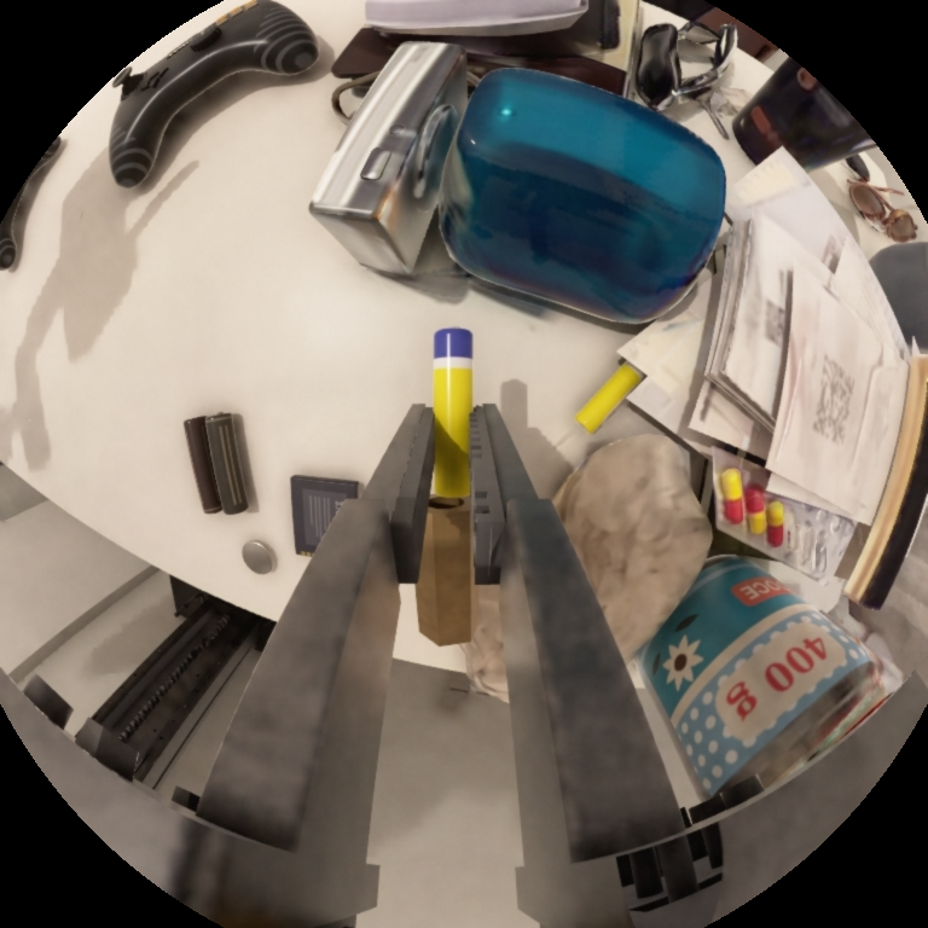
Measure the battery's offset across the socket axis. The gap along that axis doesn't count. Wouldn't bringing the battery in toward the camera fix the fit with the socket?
No
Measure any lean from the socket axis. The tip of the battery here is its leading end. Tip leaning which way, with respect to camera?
Toward the camera.
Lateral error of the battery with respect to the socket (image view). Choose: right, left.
Right
